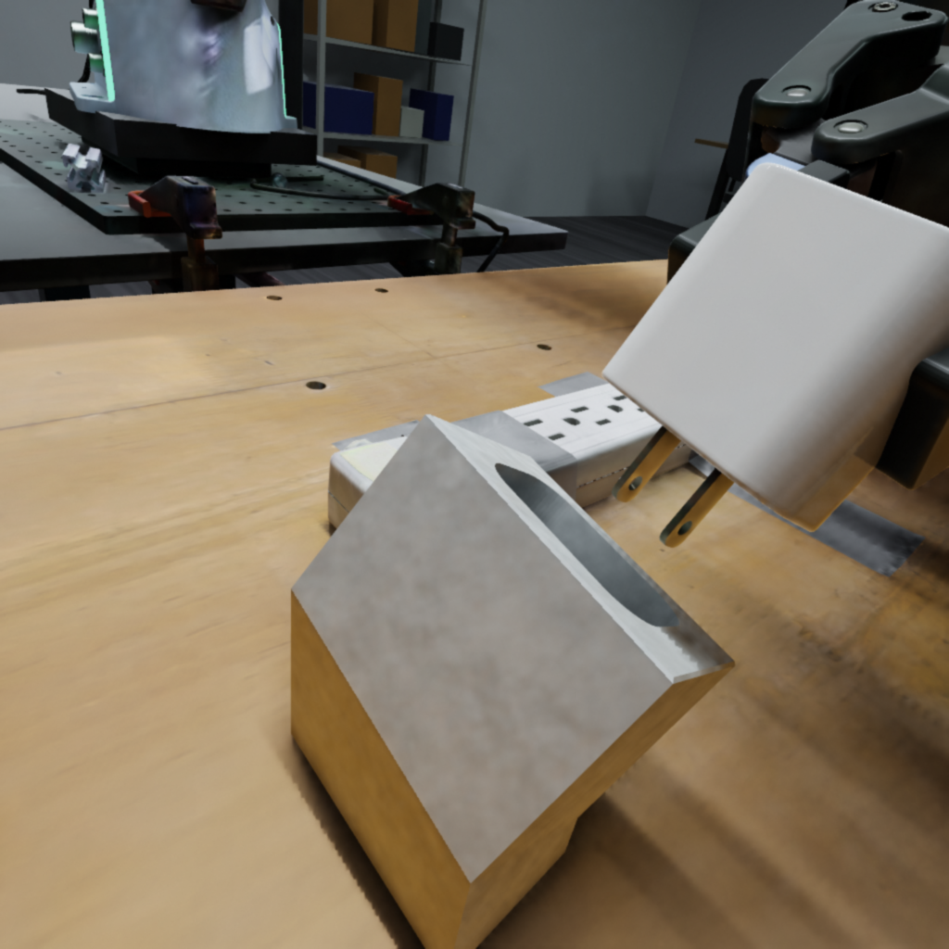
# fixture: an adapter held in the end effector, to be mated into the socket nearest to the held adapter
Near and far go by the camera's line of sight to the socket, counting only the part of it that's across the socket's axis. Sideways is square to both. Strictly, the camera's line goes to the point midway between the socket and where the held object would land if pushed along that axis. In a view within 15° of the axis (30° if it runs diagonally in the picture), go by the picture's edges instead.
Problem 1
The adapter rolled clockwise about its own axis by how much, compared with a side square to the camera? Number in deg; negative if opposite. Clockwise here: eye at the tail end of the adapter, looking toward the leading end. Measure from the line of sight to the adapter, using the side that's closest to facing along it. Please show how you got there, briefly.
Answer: Across its leading end, its midline runs from (615, 496) to (668, 547)
Square to the camera, that would run from (609, 496) to (673, 546)
So it's rolled about 27° clockwise
Answer: 27

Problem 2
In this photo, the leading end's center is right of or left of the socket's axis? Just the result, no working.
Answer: right

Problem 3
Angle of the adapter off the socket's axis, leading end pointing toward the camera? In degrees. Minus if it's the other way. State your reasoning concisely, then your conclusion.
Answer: If it were straight, the adapter would be seen about 82° from end-on
It's seen about 80° from end-on
Its tail end leans 82 - 80 = 2° toward the camera, so its leading end points away from the camera
Answer: -2

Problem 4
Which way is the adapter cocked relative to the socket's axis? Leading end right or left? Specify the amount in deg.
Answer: right, 3°

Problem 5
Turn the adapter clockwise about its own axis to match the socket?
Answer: no

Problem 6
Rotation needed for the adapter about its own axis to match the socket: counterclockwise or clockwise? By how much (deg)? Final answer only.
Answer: counterclockwise, 8°

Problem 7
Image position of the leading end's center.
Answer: (641, 521)

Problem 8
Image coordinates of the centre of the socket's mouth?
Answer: (585, 540)

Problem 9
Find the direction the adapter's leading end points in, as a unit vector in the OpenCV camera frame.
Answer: [-0.56, 0.78, 0.27]

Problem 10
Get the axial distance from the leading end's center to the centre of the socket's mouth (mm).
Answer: 10.1 mm

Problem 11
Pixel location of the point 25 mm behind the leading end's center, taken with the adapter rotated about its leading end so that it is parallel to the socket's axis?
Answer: (741, 412)

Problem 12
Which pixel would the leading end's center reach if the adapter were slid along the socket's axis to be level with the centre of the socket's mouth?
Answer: (603, 562)
